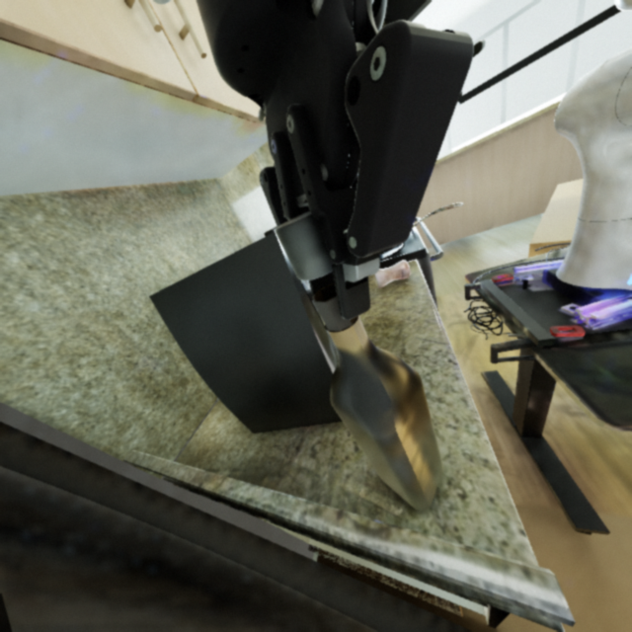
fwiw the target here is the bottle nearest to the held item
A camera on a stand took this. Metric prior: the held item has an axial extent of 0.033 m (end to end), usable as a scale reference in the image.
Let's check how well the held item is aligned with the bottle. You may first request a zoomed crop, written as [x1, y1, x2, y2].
[250, 180, 390, 320]
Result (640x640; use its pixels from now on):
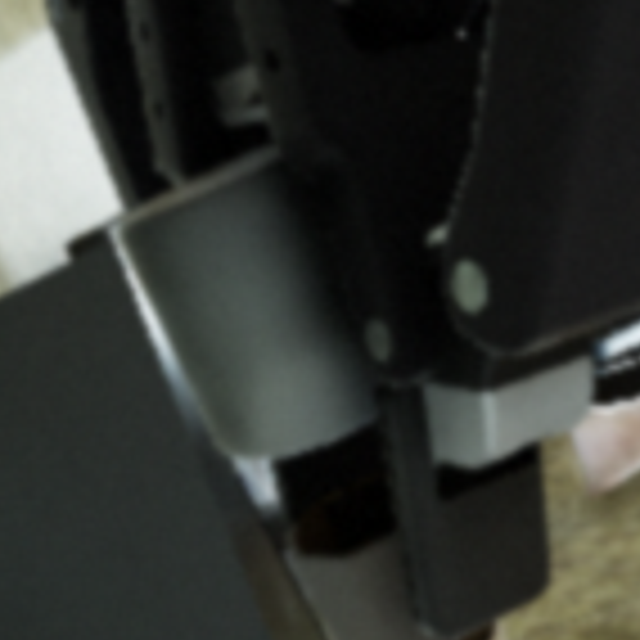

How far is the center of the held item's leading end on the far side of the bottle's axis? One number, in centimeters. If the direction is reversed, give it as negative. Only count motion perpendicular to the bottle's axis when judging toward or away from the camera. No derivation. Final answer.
0.1

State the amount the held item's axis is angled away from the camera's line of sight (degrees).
71°

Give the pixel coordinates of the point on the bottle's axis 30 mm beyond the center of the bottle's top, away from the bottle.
x=273, y=330

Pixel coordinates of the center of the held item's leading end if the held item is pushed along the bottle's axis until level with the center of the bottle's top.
x=362, y=508

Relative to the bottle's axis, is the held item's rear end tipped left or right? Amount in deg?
right, 3°

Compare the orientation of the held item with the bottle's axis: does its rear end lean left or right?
right

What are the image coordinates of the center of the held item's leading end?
x=317, y=409

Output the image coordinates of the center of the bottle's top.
x=357, y=514

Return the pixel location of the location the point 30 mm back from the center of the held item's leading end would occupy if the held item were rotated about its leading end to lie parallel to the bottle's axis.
x=222, y=201

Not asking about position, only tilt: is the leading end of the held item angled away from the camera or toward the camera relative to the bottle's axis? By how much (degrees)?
away, 3°

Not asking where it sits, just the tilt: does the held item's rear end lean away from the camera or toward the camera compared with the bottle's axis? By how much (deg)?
toward, 3°

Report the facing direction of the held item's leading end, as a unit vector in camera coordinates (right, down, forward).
[0.37, 0.78, 0.51]

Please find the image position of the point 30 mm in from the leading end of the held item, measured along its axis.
x=233, y=197
